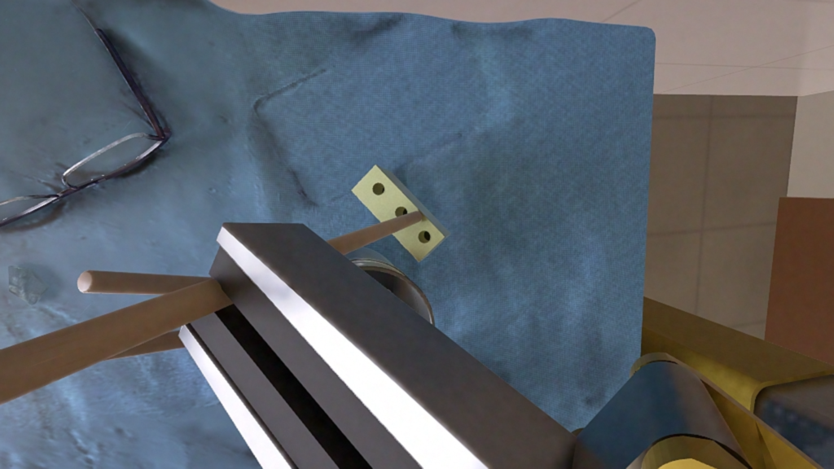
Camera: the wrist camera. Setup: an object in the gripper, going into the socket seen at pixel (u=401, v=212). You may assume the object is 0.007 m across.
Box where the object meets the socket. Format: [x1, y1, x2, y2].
[350, 170, 450, 270]
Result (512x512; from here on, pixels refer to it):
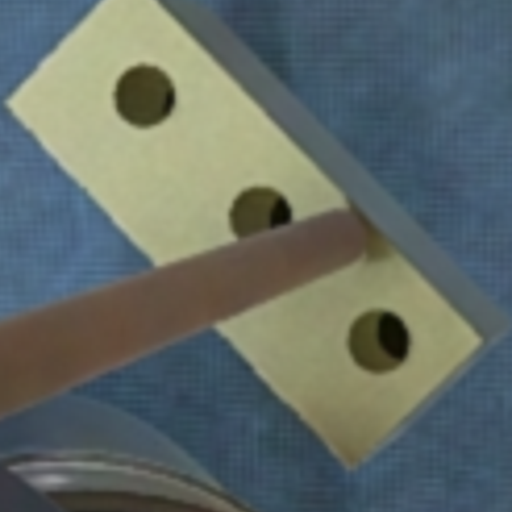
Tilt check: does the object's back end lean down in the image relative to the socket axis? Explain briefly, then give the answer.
Leading end at (338, 237)
50 mm back along its center line: (181, 298)
If it were straight, that would be at (237, 238)
The difference has a component of 60.5 px down in the image
At about 11.17 px/mm, that's 60.5 / 11.17 = 5.4 mm
Its back end leans asin(5.4 / 50) = 6° that way, so its leading end points up in the image
Final answer: yes
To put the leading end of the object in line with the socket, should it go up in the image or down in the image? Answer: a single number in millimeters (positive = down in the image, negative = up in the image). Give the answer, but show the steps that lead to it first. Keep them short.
Leading end at (338, 237), socket at (260, 217)
Gap along the axis ≈ 1.7 mm
Pushed straight in, it lands at (341, 237)
Its miss has a component of 20.1 px down in the image
Scale that way ≈ 8.56 px/mm
Offset = 20.1 / 8.56 = 2.3 mm
Final answer: -2.3
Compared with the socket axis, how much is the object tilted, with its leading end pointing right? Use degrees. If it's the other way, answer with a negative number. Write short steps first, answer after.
Leading end at (338, 237)
50 mm back along its center line: (181, 298)
If it were straight, that would be at (237, 238)
The difference has a component of 57.8 px left
At about 10.84 px/mm, that's 57.8 / 10.84 = 5.3 mm
Its back end leans asin(5.3 / 50) = 6° that way, so its leading end points right
Final answer: +6
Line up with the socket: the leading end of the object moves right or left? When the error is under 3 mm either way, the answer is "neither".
left
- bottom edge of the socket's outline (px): (260, 250)
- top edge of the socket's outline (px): (260, 185)
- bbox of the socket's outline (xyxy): [229, 185, 291, 249]
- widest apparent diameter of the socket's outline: 65 px
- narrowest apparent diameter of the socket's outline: 62 px
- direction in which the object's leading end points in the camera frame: [0.28, -0.16, 0.95]
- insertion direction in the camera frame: [0.18, -0.05, 0.98]
